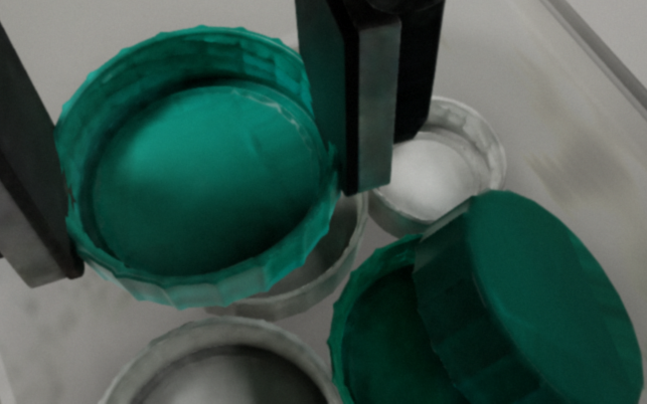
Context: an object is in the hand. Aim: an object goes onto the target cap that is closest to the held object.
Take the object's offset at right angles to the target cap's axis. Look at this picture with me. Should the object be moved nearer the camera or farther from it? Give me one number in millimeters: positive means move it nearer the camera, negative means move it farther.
-7.1 mm
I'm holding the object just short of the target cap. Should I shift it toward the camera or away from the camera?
I should shift it away from the camera.
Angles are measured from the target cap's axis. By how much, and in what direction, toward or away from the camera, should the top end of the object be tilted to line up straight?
2° toward the camera
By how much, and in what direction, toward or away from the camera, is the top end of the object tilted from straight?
2° away from the camera
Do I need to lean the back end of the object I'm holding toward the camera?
Yes.
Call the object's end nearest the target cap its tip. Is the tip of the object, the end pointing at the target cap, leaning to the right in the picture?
Yes
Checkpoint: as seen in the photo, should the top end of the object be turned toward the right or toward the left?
right
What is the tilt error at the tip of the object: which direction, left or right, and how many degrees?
Right, 3°
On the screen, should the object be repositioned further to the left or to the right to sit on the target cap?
It should be repositioned further to the right.
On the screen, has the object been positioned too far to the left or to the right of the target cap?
It has been positioned too far to the left.
